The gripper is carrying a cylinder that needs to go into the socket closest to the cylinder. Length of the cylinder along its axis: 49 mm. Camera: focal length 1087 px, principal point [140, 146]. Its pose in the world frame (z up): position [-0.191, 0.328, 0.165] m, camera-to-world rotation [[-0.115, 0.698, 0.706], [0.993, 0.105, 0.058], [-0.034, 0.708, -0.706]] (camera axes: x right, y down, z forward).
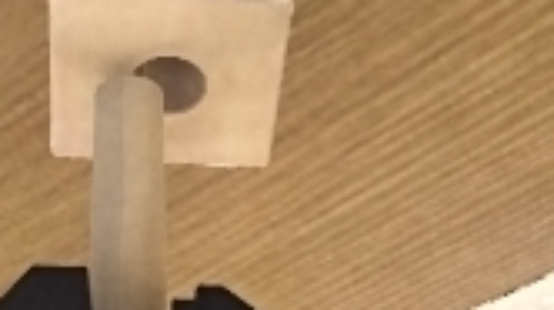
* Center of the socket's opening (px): [167, 86]
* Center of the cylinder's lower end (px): [128, 95]
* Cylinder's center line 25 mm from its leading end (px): [127, 273]
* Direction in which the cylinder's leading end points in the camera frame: [0.00, -0.85, 0.53]
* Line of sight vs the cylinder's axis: 55 degrees
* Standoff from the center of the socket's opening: 2.4 mm
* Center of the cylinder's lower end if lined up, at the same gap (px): [167, 99]
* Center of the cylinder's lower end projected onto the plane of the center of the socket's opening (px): [129, 82]
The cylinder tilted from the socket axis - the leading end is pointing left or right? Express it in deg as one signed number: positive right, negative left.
-2
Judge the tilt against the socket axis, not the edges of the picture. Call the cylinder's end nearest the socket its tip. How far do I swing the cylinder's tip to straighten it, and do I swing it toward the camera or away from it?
13°, away from the camera
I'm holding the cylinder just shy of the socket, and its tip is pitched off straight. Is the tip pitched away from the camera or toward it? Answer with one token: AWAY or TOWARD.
TOWARD
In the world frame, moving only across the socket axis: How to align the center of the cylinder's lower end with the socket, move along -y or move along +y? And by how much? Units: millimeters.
+y, 5.0 mm
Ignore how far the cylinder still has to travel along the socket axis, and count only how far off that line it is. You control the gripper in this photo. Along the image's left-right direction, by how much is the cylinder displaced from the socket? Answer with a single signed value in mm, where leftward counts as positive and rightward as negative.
+4.9 mm
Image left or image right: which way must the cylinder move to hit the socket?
Image right
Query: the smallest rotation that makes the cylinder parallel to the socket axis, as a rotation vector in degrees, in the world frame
[3, -13, 0]
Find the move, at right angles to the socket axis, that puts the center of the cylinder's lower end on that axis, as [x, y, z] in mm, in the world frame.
[-0.1, 5.0, 0.0]
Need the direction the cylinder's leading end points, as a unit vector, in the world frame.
[-0.22, -0.06, -0.97]
